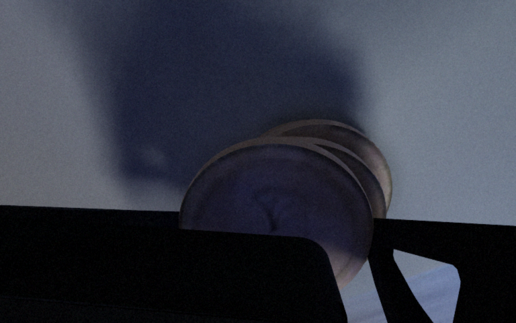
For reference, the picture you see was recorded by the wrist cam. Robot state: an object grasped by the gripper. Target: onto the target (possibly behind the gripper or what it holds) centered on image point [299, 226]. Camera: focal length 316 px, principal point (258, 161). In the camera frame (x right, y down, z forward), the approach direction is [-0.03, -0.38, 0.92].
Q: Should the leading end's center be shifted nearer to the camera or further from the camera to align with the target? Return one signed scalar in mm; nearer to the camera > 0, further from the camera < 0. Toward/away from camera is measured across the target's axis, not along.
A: -6.4

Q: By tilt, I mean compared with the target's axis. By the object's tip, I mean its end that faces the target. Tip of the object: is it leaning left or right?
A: Right.

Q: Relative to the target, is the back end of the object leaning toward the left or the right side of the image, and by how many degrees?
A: Toward the left side, 5 degrees

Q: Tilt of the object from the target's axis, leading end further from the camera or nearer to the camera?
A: Further

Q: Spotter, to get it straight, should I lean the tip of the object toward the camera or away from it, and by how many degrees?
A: Toward the camera, 2°
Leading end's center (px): (274, 224)
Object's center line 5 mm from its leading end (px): (274, 230)
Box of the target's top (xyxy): [211, 143, 387, 293]
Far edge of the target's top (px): (311, 292)
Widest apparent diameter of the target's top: 177 px
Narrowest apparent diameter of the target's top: 147 px
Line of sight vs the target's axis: 35°
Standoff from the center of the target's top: 4.4 mm
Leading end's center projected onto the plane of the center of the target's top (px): (273, 218)
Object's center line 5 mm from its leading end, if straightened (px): (275, 231)
